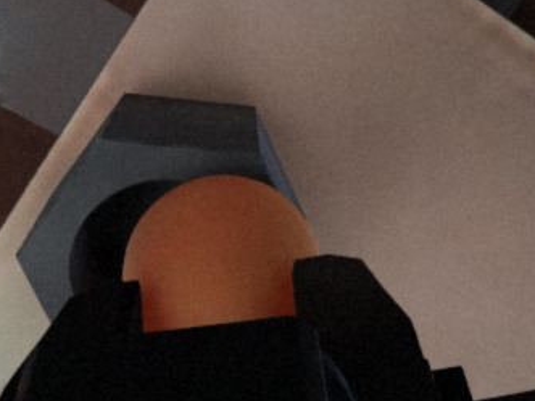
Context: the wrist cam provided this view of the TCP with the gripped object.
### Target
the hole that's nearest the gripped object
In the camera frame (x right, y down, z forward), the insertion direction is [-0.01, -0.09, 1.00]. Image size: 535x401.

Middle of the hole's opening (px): [168, 275]
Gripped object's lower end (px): [224, 267]
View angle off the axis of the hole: 21.0 degrees
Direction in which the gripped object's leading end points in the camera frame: [-0.01, -0.09, 1.00]
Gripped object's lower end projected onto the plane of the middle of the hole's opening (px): [224, 265]
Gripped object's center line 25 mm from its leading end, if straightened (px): [223, 320]

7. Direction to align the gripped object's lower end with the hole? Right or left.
Left

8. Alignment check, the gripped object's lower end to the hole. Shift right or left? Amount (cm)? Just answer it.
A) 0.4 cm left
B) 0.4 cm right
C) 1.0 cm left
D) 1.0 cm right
C

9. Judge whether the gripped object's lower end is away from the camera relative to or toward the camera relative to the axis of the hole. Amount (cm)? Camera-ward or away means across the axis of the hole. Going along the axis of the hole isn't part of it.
Toward, 0.3 cm

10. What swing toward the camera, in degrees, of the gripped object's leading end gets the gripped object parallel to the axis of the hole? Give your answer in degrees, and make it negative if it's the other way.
+0.1
